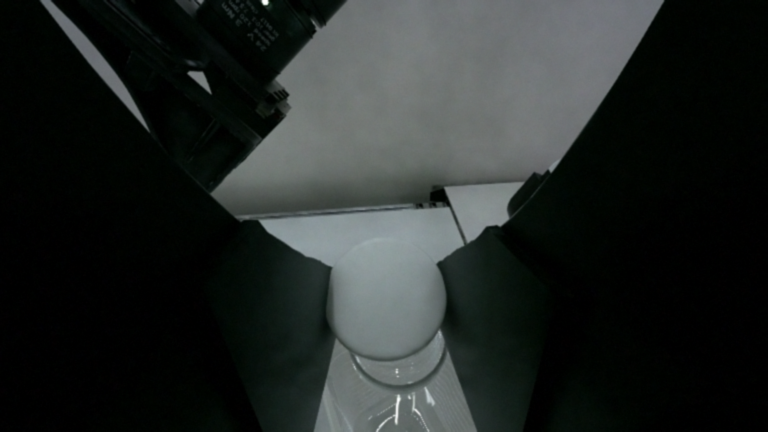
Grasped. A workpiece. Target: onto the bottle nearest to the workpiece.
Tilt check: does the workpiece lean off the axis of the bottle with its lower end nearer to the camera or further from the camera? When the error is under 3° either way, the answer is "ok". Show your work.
If it were straight, the workpiece would be seen about 33° from end-on
It's seen about 15° from end-on
Its rear end leans 33 - 15 = 18° nearer to the camera, so its lower end points further from the camera
Final answer: further
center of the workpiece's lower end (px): x=385, y=300
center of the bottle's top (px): x=396, y=316
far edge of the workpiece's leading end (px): x=382, y=250
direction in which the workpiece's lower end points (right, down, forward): [0.02, 0.55, 0.83]
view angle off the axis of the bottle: 30°
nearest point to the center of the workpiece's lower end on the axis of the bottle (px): x=395, y=300
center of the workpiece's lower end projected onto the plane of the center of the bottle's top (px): x=387, y=317
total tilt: 18°
